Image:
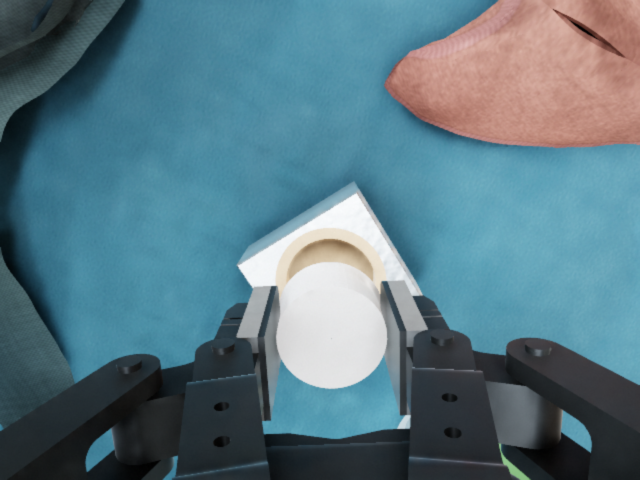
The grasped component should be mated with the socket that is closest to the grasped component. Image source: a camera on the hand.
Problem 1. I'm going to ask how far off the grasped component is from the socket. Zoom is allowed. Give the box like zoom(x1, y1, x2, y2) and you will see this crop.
zoom(200, 200, 430, 430)
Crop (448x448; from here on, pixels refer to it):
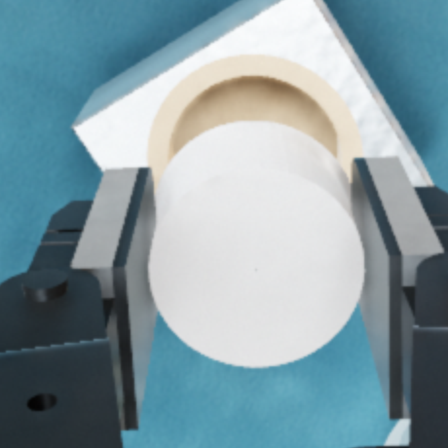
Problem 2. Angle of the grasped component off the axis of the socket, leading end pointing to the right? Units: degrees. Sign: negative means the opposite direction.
-1
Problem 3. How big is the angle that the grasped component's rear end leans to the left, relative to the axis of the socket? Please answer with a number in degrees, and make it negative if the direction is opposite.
-1
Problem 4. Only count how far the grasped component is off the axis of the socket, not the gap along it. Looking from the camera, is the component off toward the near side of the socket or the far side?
Near side
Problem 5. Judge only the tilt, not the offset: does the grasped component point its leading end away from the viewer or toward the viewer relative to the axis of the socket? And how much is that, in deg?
0°
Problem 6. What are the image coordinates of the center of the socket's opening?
[254, 161]
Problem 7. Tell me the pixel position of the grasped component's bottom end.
[255, 220]
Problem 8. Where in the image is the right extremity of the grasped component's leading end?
[360, 222]
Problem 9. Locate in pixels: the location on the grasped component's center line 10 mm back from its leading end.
[255, 246]
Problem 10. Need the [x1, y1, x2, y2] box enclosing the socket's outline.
[168, 75, 341, 243]
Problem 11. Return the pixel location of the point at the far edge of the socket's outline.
[253, 243]
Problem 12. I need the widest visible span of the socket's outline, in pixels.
175
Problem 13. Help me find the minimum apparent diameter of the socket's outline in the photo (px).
166
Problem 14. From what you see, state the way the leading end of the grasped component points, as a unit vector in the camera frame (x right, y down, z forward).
[0.01, -0.24, 0.97]
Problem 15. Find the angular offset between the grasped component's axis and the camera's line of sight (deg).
22
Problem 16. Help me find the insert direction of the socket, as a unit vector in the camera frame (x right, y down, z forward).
[0.03, -0.23, 0.97]
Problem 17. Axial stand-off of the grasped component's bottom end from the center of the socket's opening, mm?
36 mm
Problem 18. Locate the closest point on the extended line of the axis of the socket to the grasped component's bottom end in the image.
[253, 231]
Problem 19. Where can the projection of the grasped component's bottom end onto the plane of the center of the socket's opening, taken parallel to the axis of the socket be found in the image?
[256, 151]
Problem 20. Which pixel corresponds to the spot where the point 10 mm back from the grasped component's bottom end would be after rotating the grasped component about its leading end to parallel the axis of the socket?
[254, 245]
